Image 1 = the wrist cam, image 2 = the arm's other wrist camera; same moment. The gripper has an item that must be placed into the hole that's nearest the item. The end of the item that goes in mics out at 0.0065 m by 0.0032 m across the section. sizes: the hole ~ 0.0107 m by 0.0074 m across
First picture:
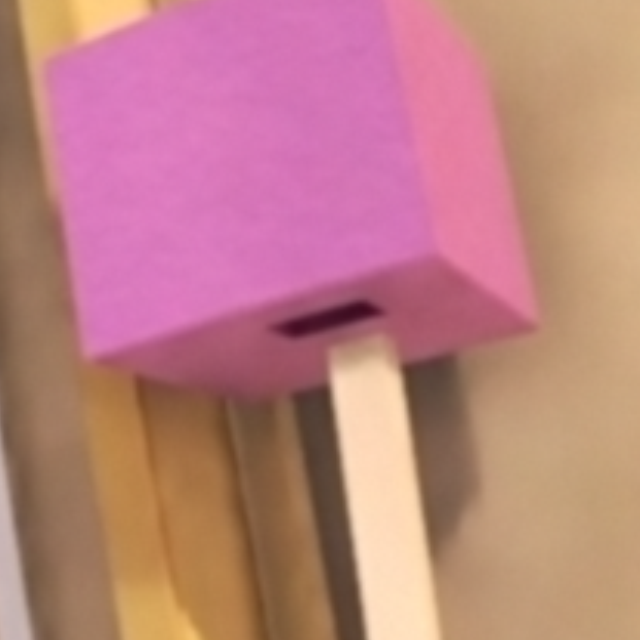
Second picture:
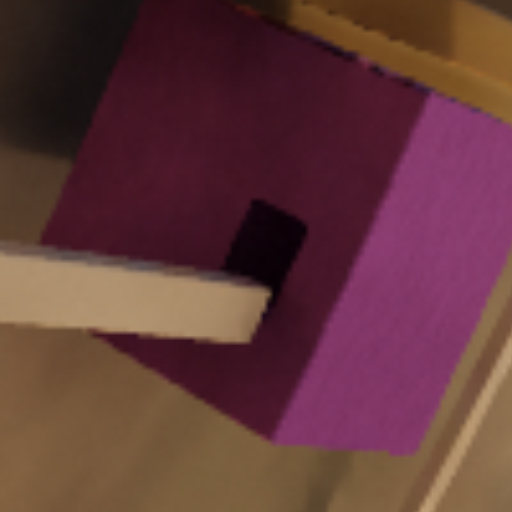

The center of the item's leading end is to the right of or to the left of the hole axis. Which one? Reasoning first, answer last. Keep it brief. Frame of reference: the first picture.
Leading end at [360, 343], hole at [326, 320]
Gap along the axis ≈ 4.2 mm
Pushed straight in, it lands at [352, 302]
Its miss has a component of 29.2 px right
Scale that way ≈ 10.35 px/mm
Offset = 29.2 / 10.35 = 2.8 mm
=> Right
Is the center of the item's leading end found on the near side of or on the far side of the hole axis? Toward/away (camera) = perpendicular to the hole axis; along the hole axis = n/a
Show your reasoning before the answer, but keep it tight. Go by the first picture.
The first picture: leading end at [360, 343], hole at [326, 320]
The second picture: leading end at [247, 310], hole at [259, 260]
Let g be the gap along the axis, d the offset away from the first picture's camera, and s the offset to the right in the first picture
s ≈ 2.8 mm
In the first picture it looks 2.8 mm out along the axis: 0.96 g + 0.27 d = 2.8
In the second picture it looks 0.0 mm out along the axis: 0.49 g + 0.72 d + 0.48 s = 0.0
Solving: g = 4.3 mm, d = -4.8 mm
=> Near side
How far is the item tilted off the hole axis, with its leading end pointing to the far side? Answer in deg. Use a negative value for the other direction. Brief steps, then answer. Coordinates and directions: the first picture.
If it were straight, the item would be seen about 76° from end-on
It's seen about 70° from end-on
Its rear end leans 76 - 70 = 6° to the near side, so its leading end points to the far side
=> 6
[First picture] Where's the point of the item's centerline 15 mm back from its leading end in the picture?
[388, 493]
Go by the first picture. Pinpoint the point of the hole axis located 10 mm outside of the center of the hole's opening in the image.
[343, 416]
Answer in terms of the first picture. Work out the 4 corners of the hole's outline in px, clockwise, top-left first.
[261, 327], [362, 299], [389, 313], [293, 340]
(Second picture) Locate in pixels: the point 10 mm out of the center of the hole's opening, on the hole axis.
[210, 248]
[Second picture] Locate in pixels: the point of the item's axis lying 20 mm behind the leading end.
[152, 306]
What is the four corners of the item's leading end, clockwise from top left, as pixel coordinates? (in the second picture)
[246, 275], [273, 289], [248, 345], [222, 331]
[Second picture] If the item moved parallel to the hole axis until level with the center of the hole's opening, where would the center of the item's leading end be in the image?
[268, 314]
